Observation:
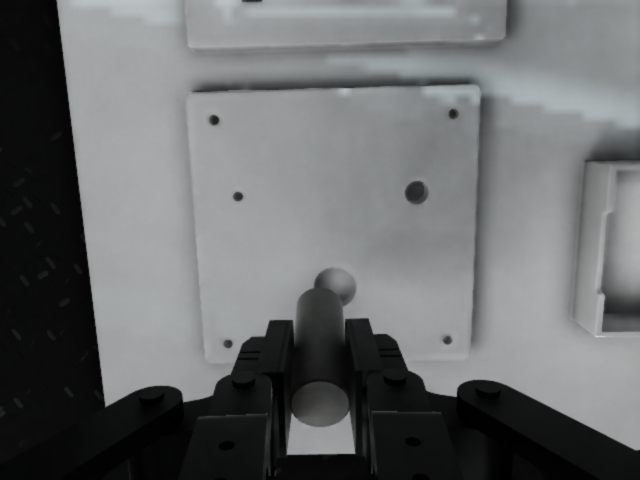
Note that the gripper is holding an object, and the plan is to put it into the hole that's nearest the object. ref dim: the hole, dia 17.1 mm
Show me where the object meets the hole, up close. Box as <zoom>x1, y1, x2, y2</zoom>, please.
<zoom>240, 220, 450, 430</zoom>
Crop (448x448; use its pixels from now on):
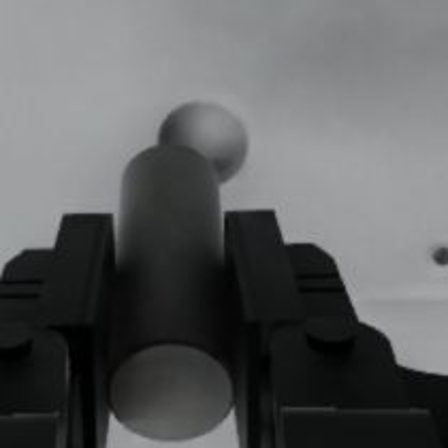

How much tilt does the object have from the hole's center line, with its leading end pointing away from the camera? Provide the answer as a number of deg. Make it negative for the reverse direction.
-12

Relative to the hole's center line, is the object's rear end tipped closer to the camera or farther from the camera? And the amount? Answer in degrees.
Farther, 12°

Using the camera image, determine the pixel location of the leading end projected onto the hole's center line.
x=205, y=197

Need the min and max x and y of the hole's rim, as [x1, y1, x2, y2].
[157, 100, 248, 187]

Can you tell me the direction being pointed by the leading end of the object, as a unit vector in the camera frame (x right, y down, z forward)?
[0.00, -0.40, 0.92]

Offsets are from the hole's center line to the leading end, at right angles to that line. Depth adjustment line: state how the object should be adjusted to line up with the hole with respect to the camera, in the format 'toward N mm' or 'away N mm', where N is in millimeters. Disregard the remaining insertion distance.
away 1.9 mm

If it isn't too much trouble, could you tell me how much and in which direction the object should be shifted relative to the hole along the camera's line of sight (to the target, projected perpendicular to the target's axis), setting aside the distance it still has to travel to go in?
1.9 mm away from the camera

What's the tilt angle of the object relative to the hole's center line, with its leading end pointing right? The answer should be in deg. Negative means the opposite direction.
-1

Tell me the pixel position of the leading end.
x=169, y=185

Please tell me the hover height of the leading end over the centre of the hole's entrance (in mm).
29.2 mm

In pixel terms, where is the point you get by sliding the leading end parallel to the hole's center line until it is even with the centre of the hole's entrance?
x=172, y=134
